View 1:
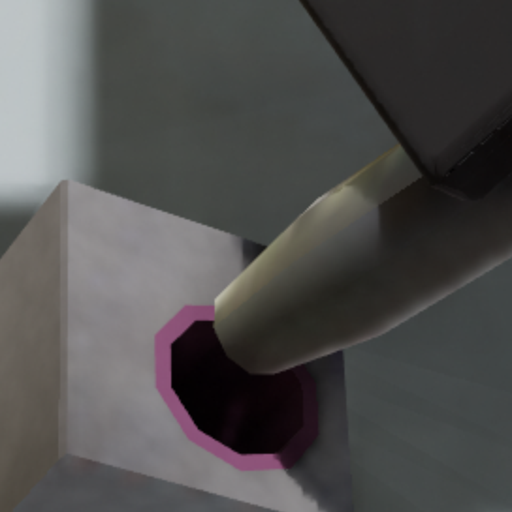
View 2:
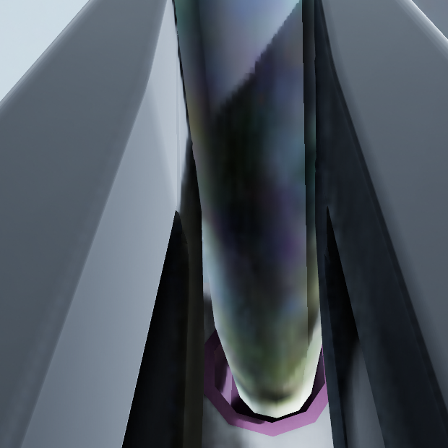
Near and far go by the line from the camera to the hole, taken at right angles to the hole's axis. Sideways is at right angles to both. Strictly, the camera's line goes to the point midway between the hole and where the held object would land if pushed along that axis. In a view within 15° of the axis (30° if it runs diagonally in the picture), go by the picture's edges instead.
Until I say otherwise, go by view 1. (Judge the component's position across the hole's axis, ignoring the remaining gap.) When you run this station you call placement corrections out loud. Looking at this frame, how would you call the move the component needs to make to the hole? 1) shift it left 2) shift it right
2
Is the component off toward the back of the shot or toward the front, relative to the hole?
Toward the back
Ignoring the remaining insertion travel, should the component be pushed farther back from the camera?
No.
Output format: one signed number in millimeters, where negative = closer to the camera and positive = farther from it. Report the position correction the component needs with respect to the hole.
-2.2
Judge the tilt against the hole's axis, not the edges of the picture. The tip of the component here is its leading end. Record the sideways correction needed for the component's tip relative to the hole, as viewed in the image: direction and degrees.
Right, 9°
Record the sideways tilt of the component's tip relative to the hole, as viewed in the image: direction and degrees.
Left, 9°
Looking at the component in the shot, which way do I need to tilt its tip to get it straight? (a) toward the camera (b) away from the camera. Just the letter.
a
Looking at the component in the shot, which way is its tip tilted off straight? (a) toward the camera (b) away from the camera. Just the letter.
b
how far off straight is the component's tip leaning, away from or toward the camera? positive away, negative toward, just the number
+5°
